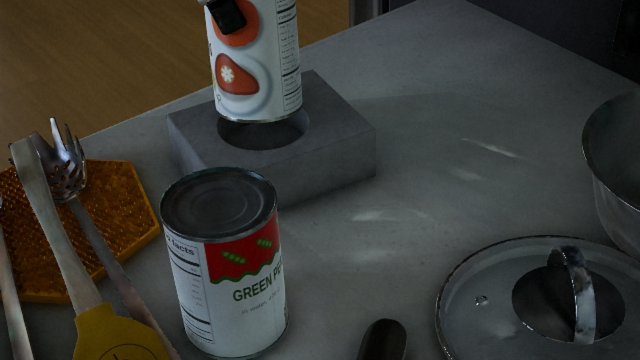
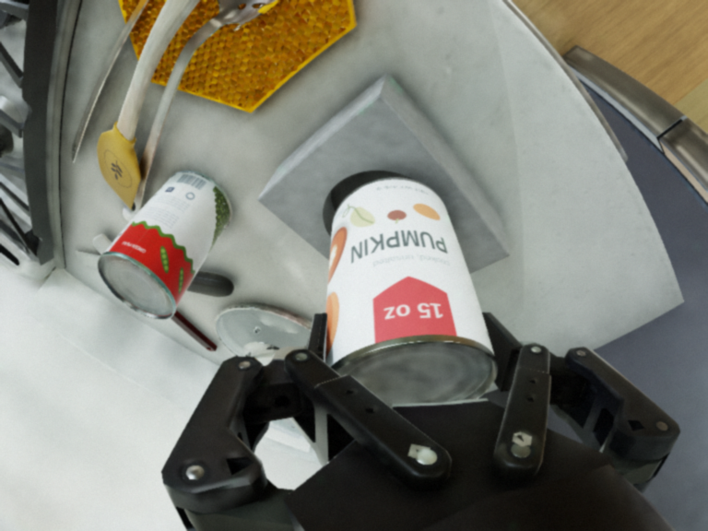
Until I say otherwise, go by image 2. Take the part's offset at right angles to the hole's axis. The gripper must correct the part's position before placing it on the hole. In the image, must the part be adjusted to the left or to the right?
To the left
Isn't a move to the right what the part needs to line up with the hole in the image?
No
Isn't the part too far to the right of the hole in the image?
Yes
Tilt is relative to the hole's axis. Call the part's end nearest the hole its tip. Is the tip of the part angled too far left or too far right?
Too far left
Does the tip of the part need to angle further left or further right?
Further right
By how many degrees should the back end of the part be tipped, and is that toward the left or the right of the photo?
10°, toward the left.
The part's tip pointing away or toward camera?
away
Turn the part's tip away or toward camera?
toward
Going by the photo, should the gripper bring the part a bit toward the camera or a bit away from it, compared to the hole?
A bit away from the camera, 5.0 mm.
